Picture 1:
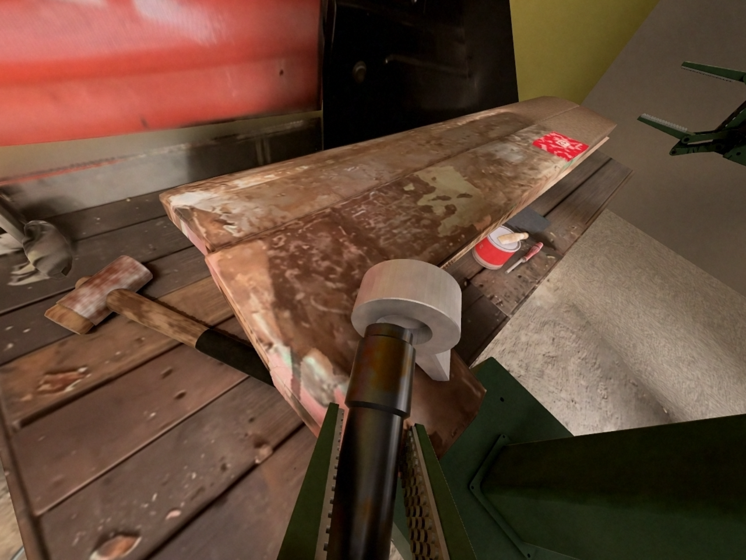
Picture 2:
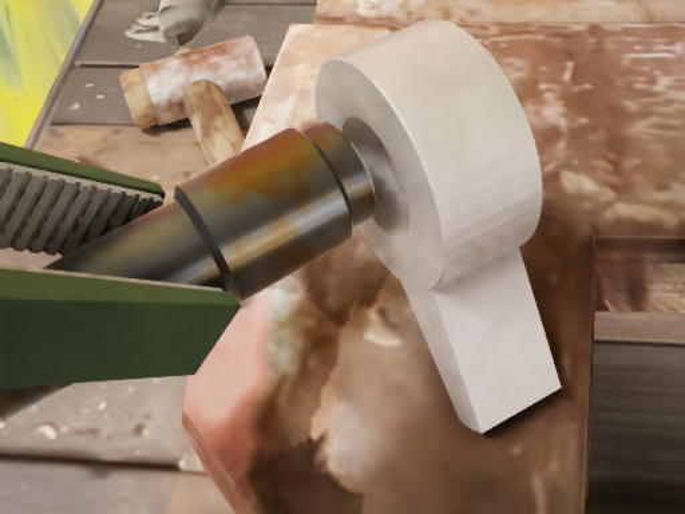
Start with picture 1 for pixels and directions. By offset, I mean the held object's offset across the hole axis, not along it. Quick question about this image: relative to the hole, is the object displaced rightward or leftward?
It's displaced leftward.
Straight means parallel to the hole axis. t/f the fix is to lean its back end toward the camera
true
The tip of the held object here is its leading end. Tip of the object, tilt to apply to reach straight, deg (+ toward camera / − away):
-3°
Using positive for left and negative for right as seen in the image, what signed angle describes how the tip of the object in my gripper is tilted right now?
2°
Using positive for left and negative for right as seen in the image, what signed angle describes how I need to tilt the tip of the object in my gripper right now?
-2°
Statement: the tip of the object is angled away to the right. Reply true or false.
false
